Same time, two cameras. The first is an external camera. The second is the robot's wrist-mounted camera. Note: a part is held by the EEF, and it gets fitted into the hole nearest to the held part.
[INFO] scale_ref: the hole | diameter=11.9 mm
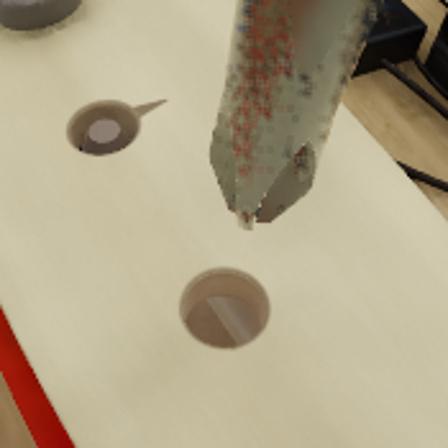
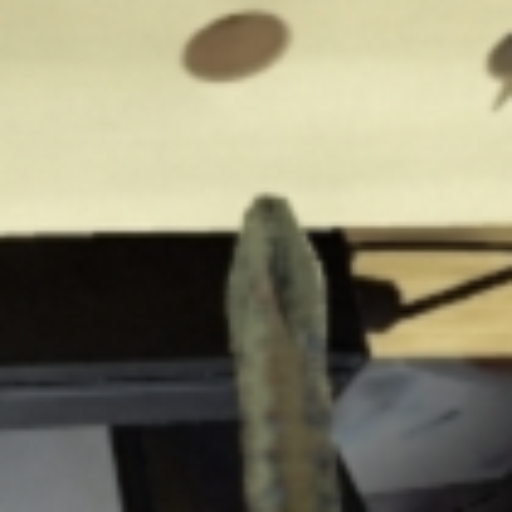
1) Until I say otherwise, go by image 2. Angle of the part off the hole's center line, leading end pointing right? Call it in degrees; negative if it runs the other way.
5

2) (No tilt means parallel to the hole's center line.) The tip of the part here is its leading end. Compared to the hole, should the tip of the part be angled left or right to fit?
Left.

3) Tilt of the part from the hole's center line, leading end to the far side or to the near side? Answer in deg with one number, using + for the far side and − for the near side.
8

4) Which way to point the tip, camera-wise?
Toward the camera.

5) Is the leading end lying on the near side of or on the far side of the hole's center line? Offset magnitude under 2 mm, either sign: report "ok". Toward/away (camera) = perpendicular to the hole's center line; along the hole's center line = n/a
far side
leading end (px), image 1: (250, 213)
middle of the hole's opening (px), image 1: (224, 306)
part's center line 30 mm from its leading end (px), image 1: (292, 52)
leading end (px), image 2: (267, 203)
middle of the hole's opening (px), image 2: (236, 48)
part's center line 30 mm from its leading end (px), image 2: (286, 421)
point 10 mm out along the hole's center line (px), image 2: (251, 120)
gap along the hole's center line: 19 mm
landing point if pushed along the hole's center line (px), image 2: (238, 66)
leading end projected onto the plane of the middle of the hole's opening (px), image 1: (239, 288)

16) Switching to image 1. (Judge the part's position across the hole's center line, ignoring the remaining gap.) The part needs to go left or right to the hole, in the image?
Left

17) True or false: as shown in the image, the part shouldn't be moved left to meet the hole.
False
